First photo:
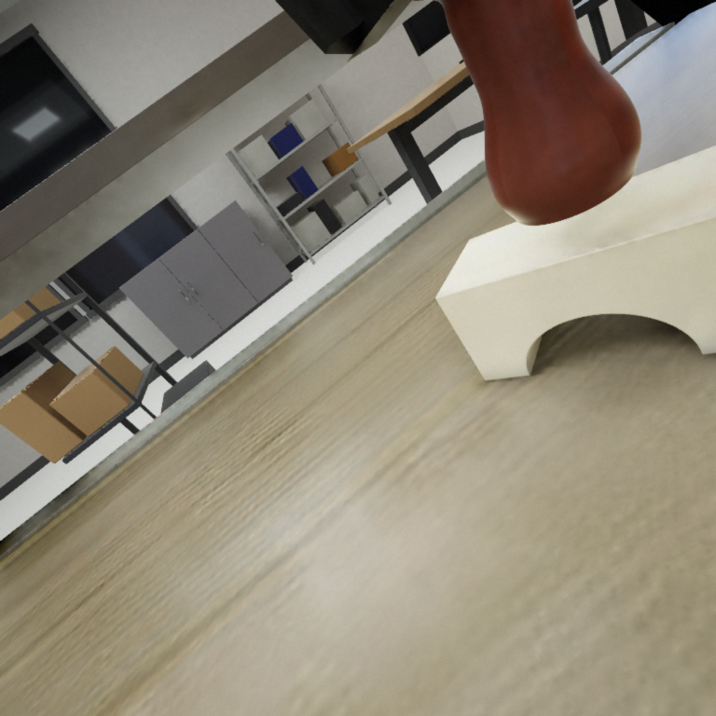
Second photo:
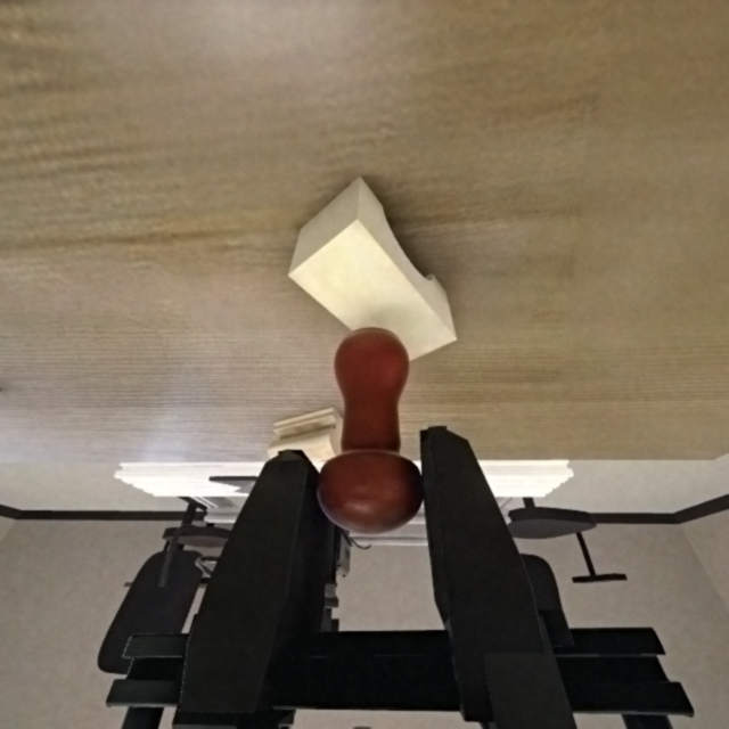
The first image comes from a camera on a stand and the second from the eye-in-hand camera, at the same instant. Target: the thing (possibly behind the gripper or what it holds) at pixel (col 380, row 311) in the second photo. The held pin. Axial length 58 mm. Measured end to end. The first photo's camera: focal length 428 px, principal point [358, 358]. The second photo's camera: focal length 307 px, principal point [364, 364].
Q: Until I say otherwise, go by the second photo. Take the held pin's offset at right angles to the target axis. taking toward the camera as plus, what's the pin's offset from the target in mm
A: -8.1 mm

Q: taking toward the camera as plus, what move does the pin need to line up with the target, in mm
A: +8.1 mm

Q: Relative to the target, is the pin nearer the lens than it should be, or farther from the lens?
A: Farther

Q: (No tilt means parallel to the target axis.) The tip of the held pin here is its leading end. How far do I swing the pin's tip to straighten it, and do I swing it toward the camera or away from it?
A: 3°, away from the camera

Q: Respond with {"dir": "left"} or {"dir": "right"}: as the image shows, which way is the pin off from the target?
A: {"dir": "left"}

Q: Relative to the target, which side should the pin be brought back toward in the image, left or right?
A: Right
